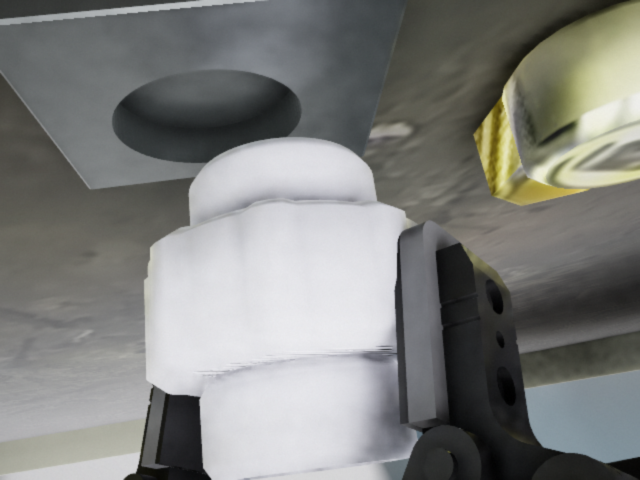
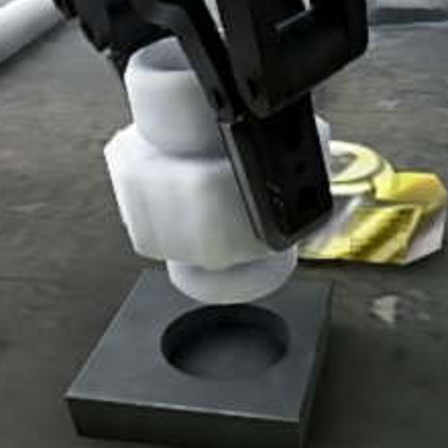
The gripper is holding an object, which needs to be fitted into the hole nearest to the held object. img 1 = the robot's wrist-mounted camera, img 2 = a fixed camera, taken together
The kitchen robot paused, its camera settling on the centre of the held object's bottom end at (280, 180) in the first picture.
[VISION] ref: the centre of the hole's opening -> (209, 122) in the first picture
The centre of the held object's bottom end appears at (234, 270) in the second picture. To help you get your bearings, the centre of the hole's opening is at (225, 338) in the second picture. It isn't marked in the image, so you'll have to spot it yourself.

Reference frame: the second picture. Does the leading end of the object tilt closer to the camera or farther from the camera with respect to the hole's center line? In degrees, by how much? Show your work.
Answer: If it were straight, the object would be seen about 61° from end-on
It's seen about 60° from end-on
Its tail end leans 61 - 60 = 1° closer to the camera, so its leading end points farther from the camera
=> farther, 1°
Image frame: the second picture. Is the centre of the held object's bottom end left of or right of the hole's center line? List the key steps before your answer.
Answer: Leading end at (234, 270), hole at (225, 338)
Gap along the axis ≈ 17.0 mm
Pushed straight in, it lands at (236, 314)
Its miss has a component of 12.9 px right
Scale that way ≈ 2.87 px/mm
Offset = 12.9 / 2.87 = 4.5 mm
=> right
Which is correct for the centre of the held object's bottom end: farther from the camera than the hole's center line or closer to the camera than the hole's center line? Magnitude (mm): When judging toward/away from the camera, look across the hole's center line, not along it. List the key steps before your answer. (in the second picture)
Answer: The second picture: leading end at (234, 270), hole at (225, 338)
The first picture: leading end at (280, 180), hole at (209, 122)
Let g be the gap along the axis, d the offset away from the second picture's camera, and s the offset to the right in the second picture
s ≈ 4.5 mm
In the second picture it looks 22.1 mm out along the axis: 0.83 g + 0.56 d - 0.01 s = 22.1
In the first picture it looks 15.0 mm across the axis (right is positive): 0.95 d + 0.32 s = 15.0
Solving: g = 17.1 mm, d = 14.3 mm
=> farther, 14.3 mm
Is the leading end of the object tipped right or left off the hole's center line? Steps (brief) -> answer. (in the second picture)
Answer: Leading end at (234, 270)
50 mm back along its center line: (210, 111)
If it were straight, that would be at (223, 109)
The difference has a component of 12.7 px left
At about 3.55 px/mm, that's 12.7 / 3.55 = 3.6 mm
Its tail end leans asin(3.6 / 50) = 4° that way, so its leading end points right
=> right
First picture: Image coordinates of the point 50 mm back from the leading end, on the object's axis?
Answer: (304, 394)
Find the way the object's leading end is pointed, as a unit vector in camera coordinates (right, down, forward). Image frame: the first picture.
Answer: [-0.12, -0.93, 0.35]
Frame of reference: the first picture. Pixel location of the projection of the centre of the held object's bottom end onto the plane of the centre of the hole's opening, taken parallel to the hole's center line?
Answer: (271, 116)
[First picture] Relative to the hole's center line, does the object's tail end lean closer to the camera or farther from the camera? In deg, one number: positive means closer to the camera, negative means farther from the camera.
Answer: +4
